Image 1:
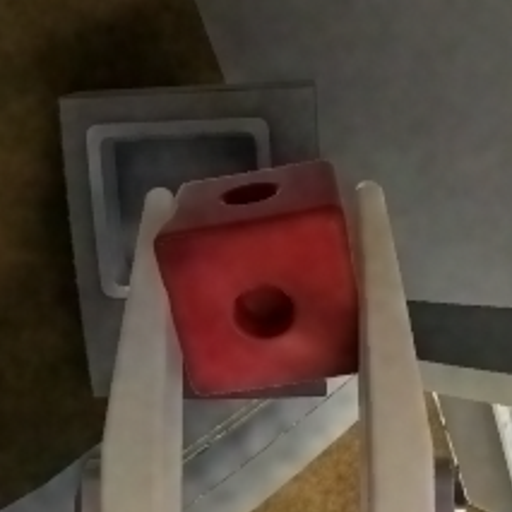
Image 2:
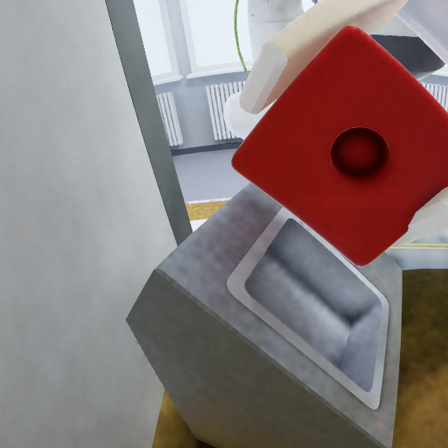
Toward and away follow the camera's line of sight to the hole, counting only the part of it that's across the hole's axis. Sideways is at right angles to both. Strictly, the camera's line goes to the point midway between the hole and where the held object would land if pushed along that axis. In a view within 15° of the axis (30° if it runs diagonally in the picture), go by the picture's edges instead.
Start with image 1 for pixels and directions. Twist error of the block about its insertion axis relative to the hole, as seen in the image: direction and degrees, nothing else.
counterclockwise 8°

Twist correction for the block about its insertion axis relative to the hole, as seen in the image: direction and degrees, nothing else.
clockwise 8°

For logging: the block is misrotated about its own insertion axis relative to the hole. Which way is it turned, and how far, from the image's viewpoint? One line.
counterclockwise 8 degrees

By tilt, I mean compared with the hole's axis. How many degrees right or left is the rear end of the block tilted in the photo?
2° right.

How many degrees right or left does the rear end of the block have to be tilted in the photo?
2° left.

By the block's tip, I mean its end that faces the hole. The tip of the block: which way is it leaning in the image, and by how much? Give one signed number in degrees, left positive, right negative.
2°

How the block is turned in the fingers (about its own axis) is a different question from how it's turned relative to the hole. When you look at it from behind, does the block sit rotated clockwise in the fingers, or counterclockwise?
counterclockwise

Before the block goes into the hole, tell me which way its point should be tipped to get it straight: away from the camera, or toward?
Away

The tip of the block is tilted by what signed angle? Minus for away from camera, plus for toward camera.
+5°

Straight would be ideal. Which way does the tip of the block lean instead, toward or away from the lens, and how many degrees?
Toward the lens, 5°

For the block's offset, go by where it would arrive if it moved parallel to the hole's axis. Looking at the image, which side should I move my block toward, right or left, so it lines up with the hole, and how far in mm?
Left, 22 mm

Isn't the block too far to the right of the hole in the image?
Yes
